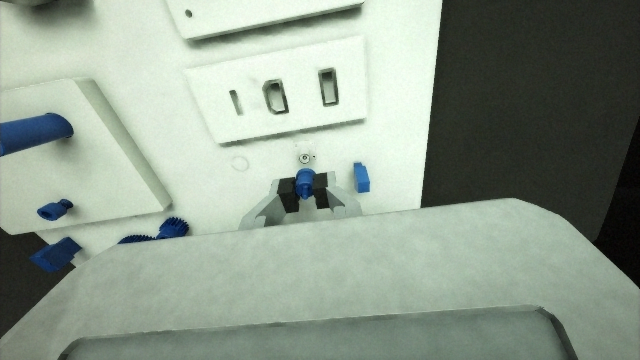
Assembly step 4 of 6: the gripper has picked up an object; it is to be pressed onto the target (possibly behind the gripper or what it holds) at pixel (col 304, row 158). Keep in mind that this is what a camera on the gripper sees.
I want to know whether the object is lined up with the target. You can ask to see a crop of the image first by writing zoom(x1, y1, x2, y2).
zoom(270, 130, 370, 230)
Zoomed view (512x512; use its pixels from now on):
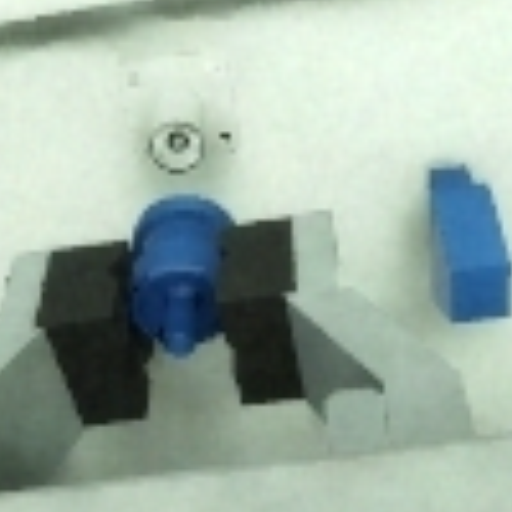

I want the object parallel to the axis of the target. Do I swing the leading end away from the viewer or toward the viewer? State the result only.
away

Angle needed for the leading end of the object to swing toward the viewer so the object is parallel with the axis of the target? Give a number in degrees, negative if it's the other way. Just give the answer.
-8

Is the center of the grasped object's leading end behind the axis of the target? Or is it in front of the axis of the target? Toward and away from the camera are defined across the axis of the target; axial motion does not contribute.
behind

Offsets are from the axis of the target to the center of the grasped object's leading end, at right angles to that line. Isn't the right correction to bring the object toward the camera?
Yes

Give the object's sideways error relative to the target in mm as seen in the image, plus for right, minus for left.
+2.2 mm

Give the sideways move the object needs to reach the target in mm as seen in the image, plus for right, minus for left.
-2.2 mm
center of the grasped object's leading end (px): x=186, y=236
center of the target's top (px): x=177, y=148
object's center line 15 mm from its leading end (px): x=182, y=307
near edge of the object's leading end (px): x=189, y=192
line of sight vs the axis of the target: 24°
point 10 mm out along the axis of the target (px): x=174, y=177
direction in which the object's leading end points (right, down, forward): [-0.01, -0.62, 0.78]
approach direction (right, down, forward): [-0.03, -0.50, 0.87]
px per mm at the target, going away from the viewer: 6.2
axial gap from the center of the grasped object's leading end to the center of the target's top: 15.8 mm
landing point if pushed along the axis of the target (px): x=189, y=186
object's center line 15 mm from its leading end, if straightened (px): x=183, y=293
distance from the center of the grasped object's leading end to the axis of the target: 6.5 mm
